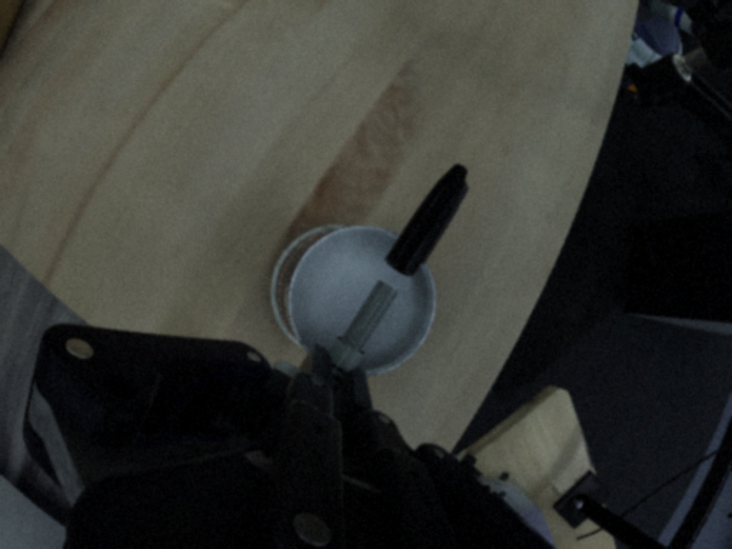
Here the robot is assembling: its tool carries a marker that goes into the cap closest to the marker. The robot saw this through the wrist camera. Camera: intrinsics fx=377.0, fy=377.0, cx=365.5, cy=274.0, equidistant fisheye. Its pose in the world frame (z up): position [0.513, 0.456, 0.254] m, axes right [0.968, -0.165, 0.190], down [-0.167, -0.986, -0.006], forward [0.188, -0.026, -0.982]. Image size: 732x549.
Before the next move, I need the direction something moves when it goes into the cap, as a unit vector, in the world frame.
[0.68, 0.73, 0.01]
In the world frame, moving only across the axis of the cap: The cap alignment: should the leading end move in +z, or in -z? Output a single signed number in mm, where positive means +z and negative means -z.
-2
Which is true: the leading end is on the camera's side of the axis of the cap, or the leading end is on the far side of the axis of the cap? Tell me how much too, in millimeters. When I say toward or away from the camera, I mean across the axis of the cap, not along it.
Can't tell exactly from this view: somewhere between 13 mm to the camera's side and 2 mm to the far side. I'd look again from closer, or from another side.
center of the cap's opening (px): (398, 268)
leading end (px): (388, 286)
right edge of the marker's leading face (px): (398, 292)
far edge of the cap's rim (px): (396, 270)
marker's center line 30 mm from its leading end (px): (346, 352)
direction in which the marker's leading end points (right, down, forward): [0.54, -0.84, 0.02]
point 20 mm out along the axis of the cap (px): (370, 312)
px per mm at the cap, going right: 2.6
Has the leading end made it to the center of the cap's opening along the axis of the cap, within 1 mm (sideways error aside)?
no
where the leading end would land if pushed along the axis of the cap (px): (399, 269)
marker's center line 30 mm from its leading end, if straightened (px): (345, 352)
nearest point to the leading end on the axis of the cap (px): (387, 285)
